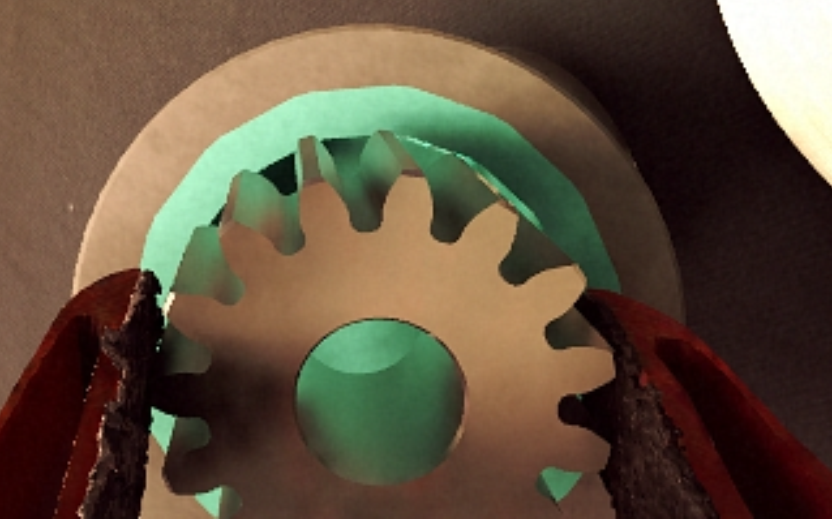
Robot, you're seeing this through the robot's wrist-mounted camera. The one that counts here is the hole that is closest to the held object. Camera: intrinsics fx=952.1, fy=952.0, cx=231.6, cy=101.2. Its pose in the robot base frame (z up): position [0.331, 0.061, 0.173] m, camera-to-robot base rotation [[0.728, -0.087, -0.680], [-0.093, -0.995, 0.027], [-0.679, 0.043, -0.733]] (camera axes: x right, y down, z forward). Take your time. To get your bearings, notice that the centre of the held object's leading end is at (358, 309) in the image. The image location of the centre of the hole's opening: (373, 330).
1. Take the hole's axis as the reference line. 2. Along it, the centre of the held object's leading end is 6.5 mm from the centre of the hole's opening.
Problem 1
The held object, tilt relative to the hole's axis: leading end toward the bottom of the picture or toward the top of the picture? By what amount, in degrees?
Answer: 7.7° up
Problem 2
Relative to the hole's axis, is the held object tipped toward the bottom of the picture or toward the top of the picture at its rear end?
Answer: down
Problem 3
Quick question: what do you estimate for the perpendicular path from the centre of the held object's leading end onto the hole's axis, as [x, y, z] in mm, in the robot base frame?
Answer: [1.5, -4.0, -1.2]
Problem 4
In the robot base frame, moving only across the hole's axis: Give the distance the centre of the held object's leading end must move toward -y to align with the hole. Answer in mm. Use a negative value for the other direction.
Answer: 4.0
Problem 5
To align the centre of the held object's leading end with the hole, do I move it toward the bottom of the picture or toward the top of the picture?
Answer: down
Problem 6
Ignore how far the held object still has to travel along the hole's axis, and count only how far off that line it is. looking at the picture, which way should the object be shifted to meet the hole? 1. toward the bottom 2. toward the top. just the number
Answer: 1
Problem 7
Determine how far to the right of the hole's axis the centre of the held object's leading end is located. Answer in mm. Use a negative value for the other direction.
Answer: -2.3
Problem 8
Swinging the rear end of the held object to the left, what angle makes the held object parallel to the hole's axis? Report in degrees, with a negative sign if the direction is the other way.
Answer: 0.1
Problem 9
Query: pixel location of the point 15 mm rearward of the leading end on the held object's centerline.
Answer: (369, 358)
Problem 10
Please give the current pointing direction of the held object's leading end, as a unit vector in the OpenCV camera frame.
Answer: [0.05, -0.11, 0.99]
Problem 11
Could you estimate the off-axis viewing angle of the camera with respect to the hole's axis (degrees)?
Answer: 13.2
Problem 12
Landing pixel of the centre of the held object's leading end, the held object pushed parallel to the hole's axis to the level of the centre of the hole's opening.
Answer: (354, 299)
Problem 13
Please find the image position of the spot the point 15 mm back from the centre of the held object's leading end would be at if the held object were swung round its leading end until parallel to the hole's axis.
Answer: (369, 338)
